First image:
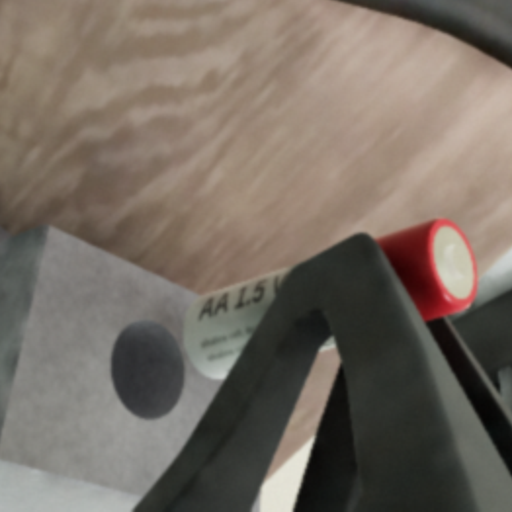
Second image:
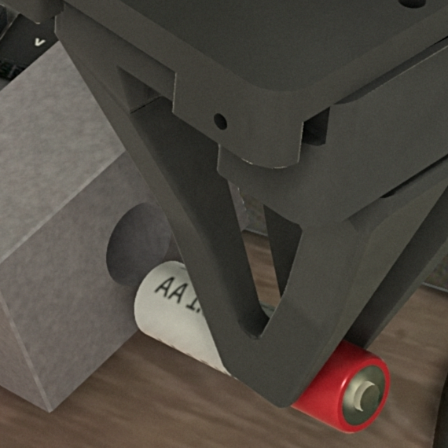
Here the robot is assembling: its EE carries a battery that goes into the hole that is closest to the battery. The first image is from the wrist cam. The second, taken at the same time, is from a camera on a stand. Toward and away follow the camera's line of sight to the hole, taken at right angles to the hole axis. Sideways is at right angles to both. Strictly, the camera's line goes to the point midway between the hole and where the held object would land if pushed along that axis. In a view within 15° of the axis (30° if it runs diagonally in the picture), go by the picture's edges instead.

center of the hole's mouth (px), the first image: [149, 368]
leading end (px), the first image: [211, 337]
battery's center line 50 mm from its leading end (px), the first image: [461, 259]
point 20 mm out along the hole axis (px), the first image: [240, 341]
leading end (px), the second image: [160, 296]
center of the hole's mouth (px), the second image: [138, 244]
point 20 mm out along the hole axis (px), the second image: [217, 282]
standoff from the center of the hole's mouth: 8.4 mm
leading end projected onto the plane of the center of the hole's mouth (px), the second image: [128, 280]
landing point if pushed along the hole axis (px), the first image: [174, 348]

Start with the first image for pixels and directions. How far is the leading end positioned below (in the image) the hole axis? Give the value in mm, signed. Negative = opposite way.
-2.0

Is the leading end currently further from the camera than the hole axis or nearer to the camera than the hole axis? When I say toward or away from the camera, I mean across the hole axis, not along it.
further

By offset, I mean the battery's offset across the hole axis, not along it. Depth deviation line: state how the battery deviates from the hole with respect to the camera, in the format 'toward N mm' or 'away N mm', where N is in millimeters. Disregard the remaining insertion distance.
away 6.7 mm

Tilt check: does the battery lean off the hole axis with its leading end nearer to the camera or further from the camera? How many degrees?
further, 1°

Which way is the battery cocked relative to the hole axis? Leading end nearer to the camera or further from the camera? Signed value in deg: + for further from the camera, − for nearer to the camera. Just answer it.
1

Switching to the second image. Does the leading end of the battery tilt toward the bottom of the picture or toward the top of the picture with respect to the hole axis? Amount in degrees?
down, 1°

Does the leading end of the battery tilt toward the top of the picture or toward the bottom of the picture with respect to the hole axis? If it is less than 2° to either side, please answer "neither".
neither
